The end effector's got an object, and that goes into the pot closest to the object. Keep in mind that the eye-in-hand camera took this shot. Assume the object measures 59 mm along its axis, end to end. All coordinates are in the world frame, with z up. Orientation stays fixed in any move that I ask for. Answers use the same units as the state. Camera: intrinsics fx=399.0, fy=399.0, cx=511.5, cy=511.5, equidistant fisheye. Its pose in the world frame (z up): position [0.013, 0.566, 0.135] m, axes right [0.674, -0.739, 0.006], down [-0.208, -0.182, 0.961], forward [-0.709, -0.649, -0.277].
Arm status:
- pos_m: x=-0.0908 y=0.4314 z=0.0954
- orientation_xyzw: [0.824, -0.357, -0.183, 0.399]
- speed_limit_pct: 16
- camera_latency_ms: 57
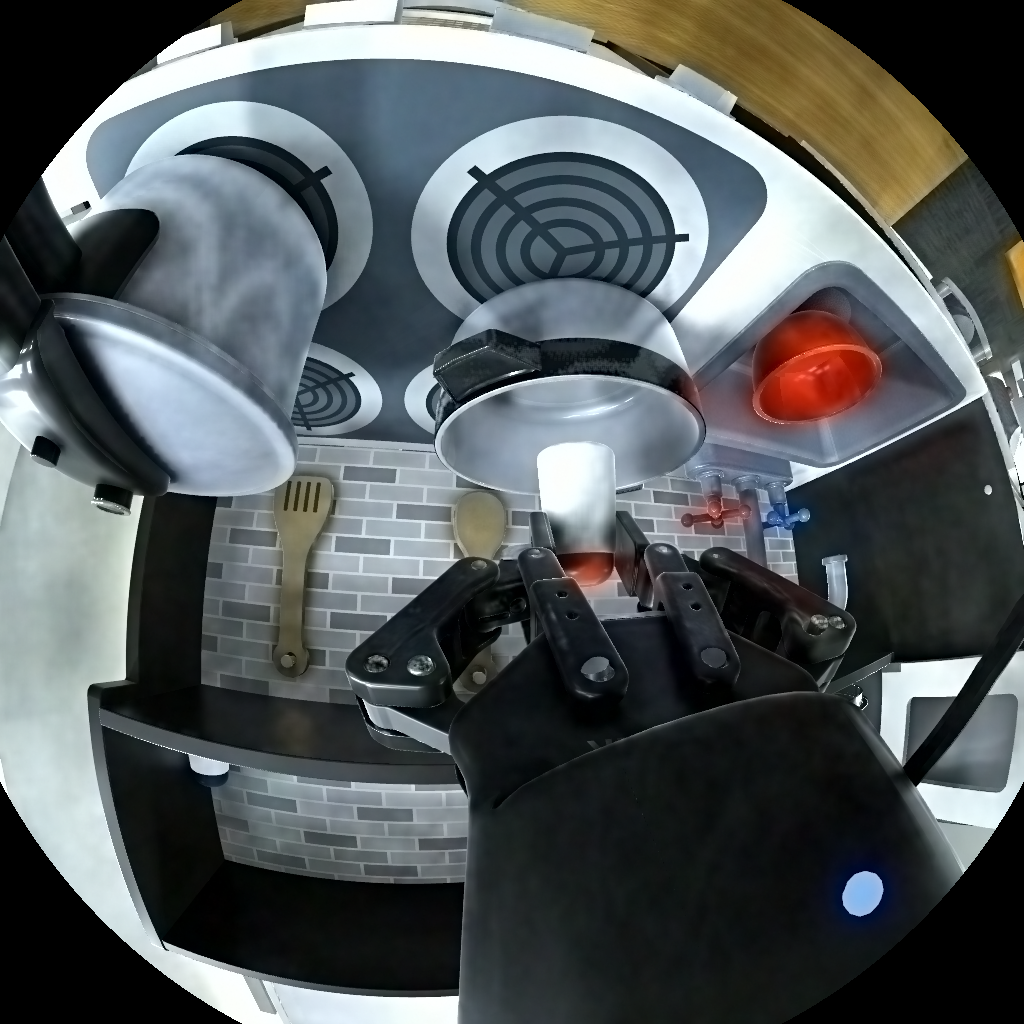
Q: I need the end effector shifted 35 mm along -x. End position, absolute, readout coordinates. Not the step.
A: x=-0.1258 y=0.4314 z=0.0954
